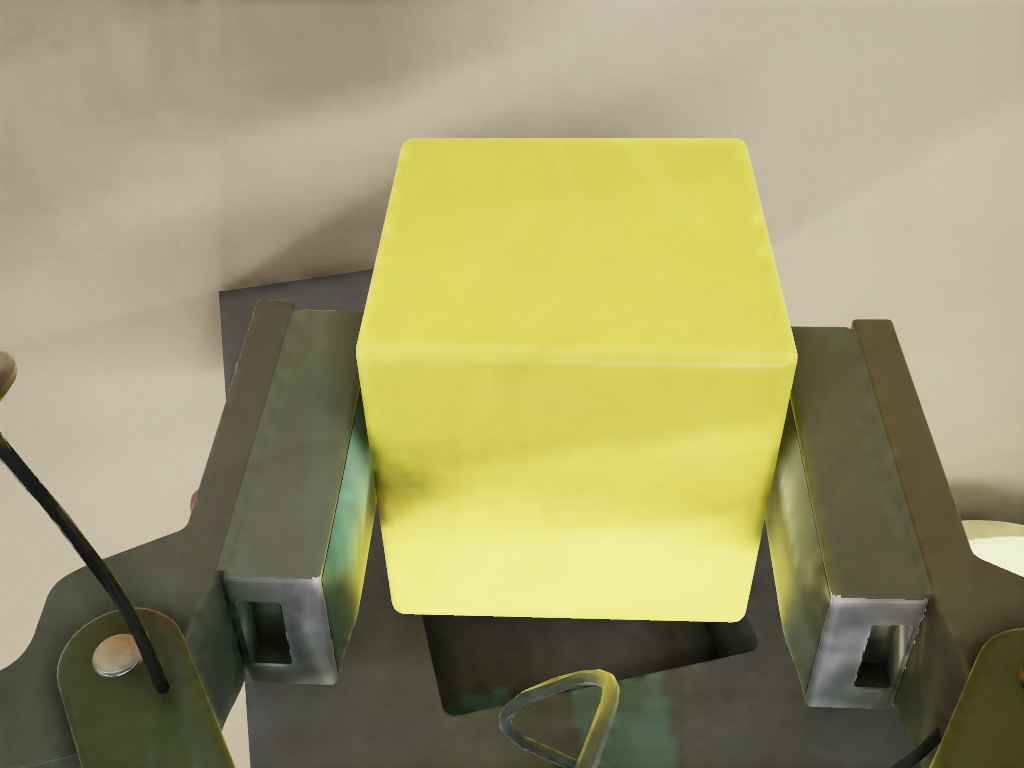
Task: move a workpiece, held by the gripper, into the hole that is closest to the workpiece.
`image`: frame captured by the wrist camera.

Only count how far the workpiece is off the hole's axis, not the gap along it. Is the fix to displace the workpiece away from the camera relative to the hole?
Yes
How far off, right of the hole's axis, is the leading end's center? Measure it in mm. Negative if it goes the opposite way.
0.5
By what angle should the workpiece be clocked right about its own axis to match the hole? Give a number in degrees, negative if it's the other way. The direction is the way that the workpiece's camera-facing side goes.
16
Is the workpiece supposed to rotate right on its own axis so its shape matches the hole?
yes
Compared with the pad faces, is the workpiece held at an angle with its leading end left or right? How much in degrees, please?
right, 1°
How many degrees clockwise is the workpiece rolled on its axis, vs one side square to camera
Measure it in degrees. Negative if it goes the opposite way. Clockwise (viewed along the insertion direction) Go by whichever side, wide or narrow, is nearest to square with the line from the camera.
-1
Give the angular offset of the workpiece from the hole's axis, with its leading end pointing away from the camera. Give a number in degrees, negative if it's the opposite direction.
1
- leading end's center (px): (567, 495)
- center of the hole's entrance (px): (563, 560)
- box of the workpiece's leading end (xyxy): [392, 388, 745, 627]
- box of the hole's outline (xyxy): [392, 436, 762, 718]
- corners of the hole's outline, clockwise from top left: (392, 484), (656, 436), (762, 649), (444, 718)
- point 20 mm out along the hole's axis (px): (564, 481)
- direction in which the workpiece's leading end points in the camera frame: [0.02, 0.75, 0.66]
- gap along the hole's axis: 27.3 mm
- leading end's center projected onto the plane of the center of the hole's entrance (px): (565, 606)
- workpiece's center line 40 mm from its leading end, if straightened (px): (571, 284)
